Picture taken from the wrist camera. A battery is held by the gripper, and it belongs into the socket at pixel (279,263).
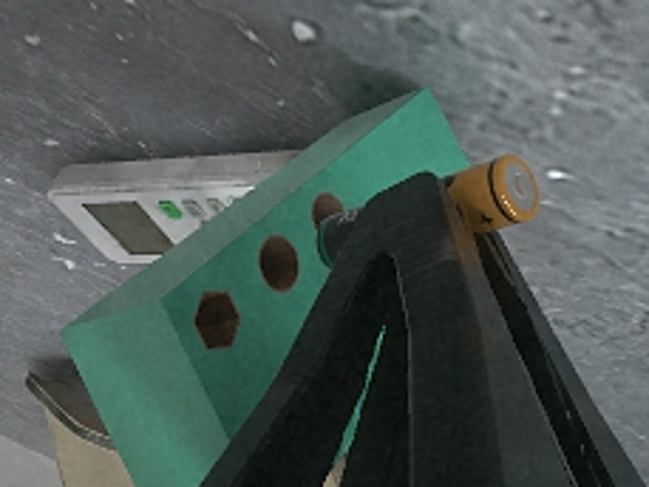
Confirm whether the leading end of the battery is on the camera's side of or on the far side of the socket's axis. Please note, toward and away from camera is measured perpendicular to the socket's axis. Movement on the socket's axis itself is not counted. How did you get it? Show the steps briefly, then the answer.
Leading end at (334,245), socket at (279,263)
Gap along the axis ≈ 22.8 mm
Pushed straight in, it lands at (254,269)
Its miss has a component of 25.3 px towards the camera
Scale that way ≈ 3.59 px/mm
Offset = 25.3 / 3.59 = 7.0 mm
=> Camera's side

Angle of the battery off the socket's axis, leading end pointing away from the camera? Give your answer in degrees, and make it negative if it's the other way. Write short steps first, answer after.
Leading end at (334,245)
30 mm back along its center line: (454,207)
If it were straight, that would be at (463,206)
The difference has a component of 8.3 px towards the camera
At about 3.28 px/mm, that's 8.3 / 3.28 = 2.5 mm
Its tail end leans asin(2.5 / 30) = 5° that way, so its leading end points away from the camera
=> 5
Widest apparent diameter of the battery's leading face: 57 px
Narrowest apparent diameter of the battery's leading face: 40 px
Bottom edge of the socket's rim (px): (285,289)
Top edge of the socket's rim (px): (273,237)
